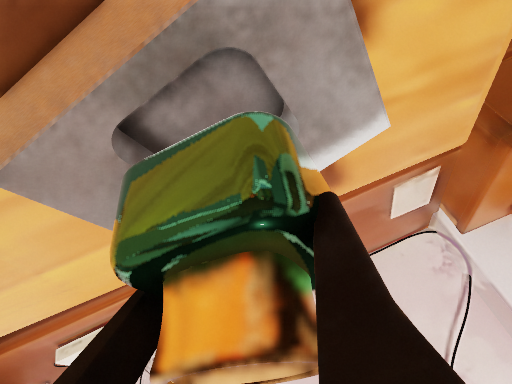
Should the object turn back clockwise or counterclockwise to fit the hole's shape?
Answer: counterclockwise
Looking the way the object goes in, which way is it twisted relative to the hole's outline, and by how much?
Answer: Clockwise, 2°
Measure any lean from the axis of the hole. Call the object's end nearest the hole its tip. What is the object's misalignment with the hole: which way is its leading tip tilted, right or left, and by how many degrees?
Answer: Right, 13 degrees
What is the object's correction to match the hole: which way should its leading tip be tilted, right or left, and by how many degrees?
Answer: Left, 13 degrees
